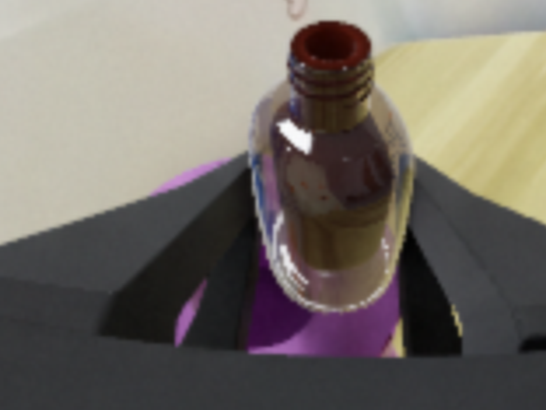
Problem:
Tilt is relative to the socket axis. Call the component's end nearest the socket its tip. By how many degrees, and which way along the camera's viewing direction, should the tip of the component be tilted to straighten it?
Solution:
5° away from the camera
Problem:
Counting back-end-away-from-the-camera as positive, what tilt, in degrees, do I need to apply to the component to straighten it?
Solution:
-5 degrees
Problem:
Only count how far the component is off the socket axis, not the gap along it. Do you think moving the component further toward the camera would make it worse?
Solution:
Yes
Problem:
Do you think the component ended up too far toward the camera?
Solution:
Yes
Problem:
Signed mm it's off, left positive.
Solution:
-17.2 mm
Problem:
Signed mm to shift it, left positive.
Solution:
17.2 mm
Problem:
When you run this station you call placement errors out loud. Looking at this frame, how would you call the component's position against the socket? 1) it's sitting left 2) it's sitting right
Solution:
2
